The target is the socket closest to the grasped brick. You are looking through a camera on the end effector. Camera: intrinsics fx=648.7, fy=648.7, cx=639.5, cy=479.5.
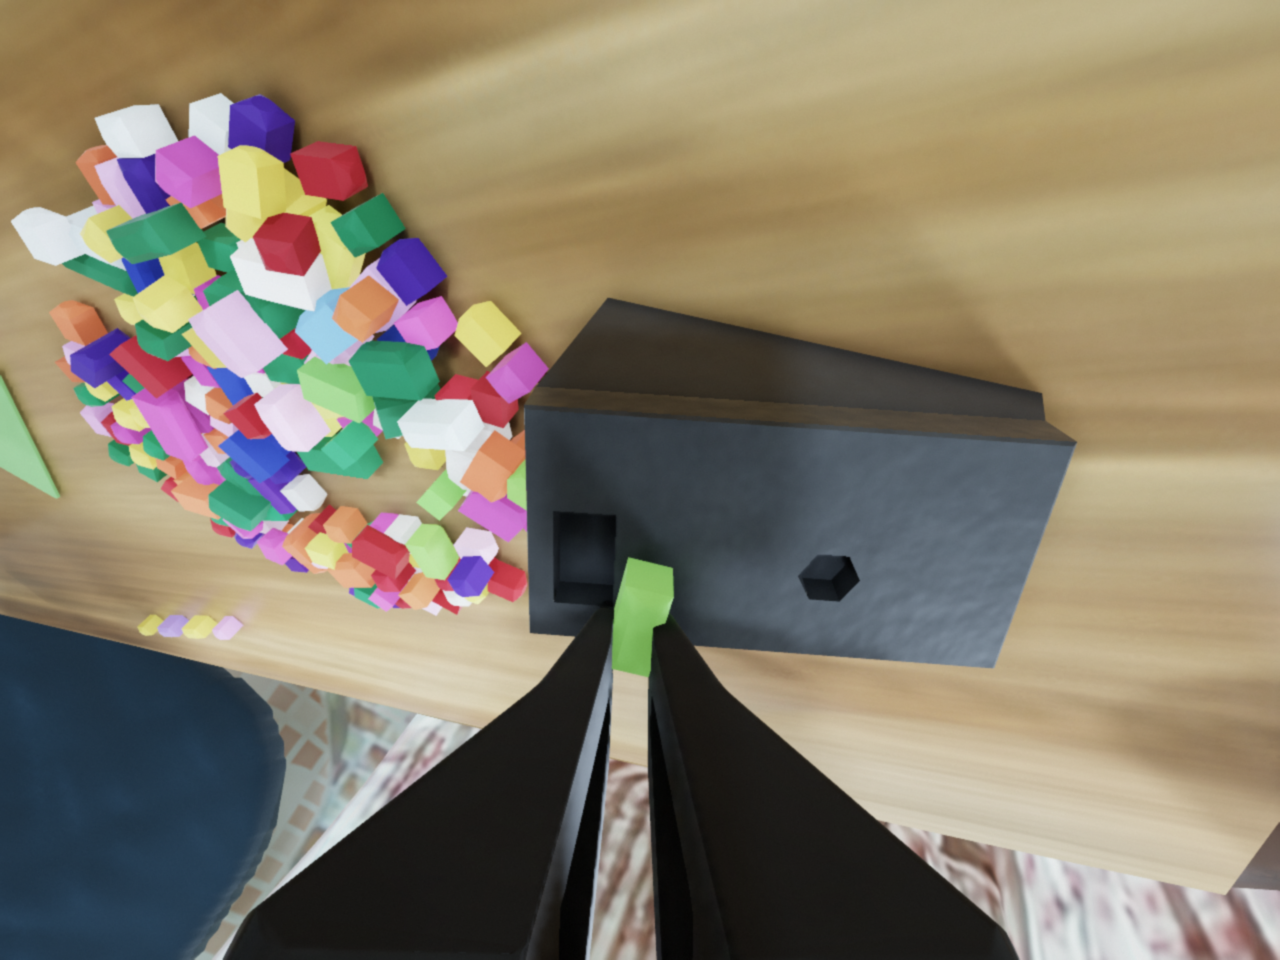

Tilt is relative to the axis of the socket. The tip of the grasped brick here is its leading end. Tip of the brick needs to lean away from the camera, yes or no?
No
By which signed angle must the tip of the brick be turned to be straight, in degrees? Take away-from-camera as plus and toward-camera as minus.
-4.2°
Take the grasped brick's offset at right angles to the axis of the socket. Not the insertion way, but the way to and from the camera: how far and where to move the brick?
4.9 mm closer to the camera
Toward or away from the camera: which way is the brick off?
Away from the camera
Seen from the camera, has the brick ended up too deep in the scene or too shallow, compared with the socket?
Too deep
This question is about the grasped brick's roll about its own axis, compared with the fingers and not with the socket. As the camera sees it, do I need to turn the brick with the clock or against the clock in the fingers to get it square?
against
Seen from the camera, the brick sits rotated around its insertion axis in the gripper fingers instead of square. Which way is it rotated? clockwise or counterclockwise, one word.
clockwise
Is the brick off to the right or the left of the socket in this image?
The right
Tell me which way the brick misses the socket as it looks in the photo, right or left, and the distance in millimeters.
Right, 10.9 millimeters
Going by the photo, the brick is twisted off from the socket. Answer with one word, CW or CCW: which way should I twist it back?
CCW
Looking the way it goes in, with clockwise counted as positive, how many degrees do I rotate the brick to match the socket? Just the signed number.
-10.9
